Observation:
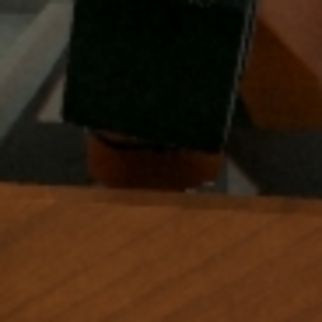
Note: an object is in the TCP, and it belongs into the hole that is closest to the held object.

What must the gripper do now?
Move the object 1.6 mm to the right and 2.3 mm nearer to the camera. Then guide it straight in.
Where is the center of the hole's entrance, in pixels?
(172, 185)
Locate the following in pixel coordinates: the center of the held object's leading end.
(157, 169)
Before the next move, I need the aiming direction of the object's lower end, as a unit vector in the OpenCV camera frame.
[0.12, 0.94, 0.33]
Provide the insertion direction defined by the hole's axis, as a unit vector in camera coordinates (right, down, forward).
[0.11, 0.93, 0.34]
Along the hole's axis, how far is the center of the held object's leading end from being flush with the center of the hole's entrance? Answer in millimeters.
1.0 mm
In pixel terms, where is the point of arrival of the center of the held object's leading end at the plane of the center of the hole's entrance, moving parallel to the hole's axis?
(158, 176)
